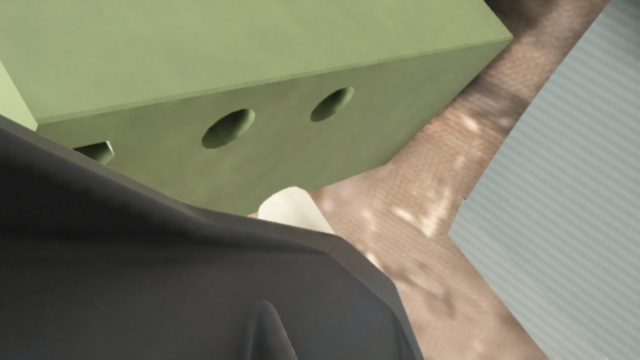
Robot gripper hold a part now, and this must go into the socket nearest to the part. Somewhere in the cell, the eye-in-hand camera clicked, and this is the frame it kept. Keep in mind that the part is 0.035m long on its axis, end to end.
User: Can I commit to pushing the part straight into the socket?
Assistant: Not yet. Shift the part 0.0017 m closer to the camera. Then push it straight in.
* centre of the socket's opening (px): (228, 129)
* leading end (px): (276, 197)
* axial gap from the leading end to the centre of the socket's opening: 0.0120 m
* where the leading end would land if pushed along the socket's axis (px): (232, 131)
